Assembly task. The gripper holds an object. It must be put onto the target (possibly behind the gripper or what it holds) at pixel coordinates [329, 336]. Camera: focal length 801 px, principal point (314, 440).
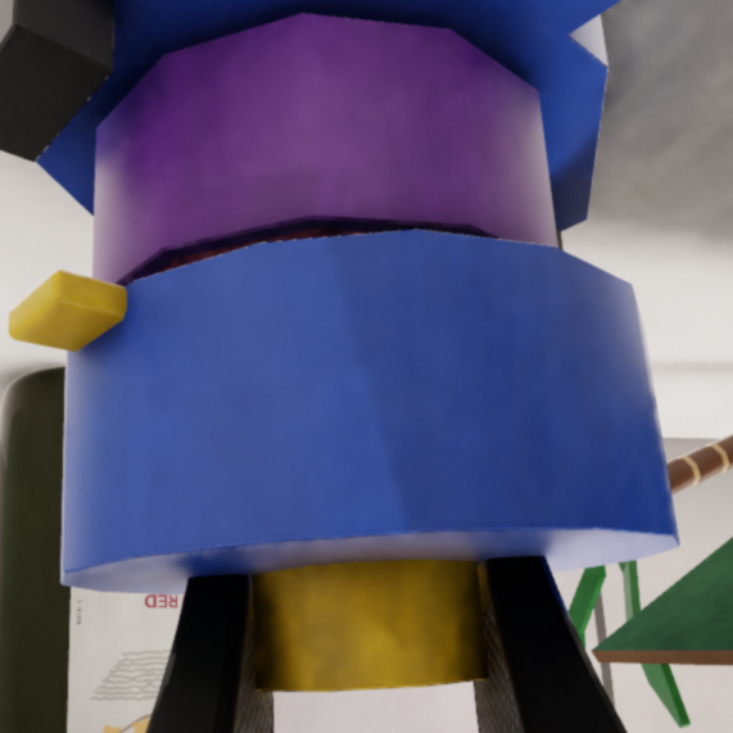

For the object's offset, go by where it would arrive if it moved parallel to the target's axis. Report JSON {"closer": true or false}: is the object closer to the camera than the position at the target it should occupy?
{"closer": true}
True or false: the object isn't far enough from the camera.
True
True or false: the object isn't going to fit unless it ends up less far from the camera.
False
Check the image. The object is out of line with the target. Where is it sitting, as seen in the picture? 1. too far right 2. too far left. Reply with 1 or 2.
1
